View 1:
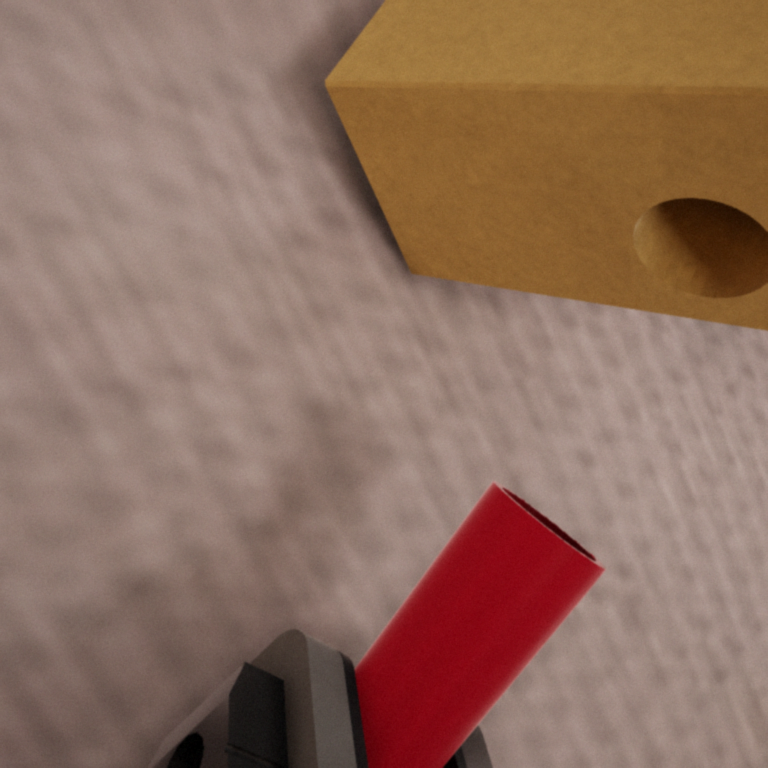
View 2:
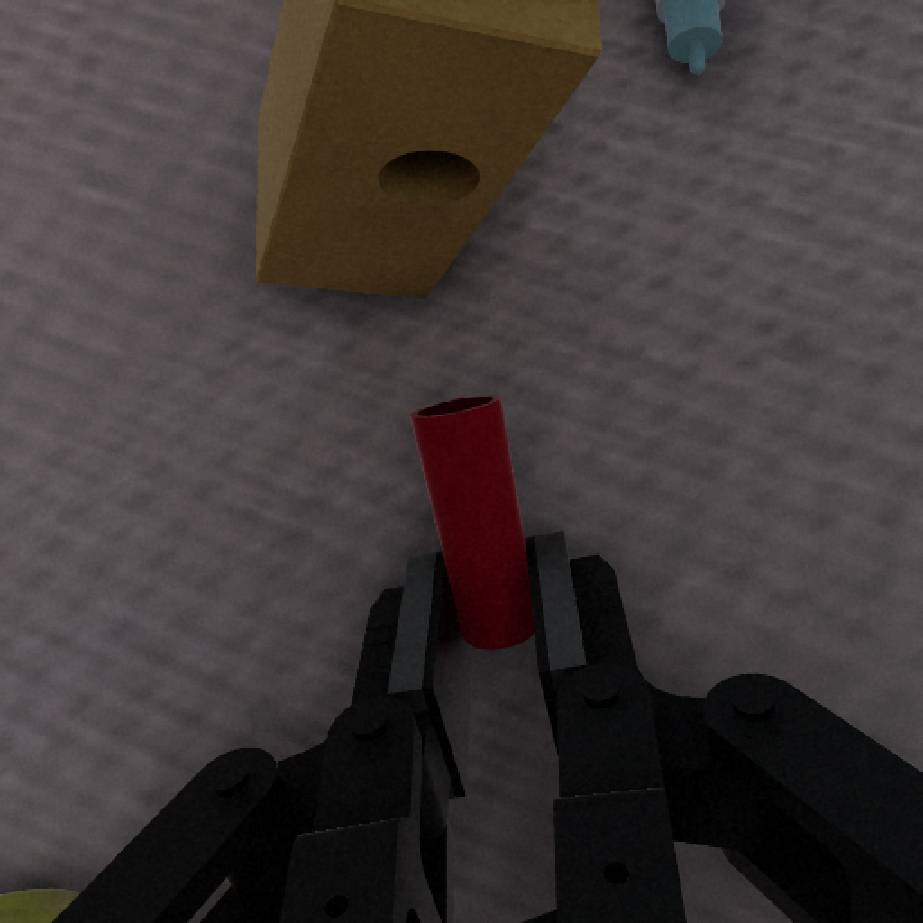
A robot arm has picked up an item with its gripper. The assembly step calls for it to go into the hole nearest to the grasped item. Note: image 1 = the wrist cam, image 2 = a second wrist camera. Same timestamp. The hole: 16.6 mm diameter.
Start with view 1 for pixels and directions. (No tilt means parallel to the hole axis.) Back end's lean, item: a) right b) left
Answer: b
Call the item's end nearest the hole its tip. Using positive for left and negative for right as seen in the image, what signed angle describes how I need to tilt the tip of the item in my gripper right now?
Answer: 14°
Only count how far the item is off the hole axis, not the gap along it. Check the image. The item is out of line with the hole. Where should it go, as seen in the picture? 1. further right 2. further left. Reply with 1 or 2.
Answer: 1
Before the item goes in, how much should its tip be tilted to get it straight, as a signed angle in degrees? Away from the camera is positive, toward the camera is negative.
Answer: +24°
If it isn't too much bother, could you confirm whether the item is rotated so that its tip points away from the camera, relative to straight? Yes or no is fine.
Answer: No
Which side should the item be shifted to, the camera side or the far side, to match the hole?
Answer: The camera side, 6 mm.
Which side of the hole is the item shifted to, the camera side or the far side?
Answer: The far side, 6 mm.
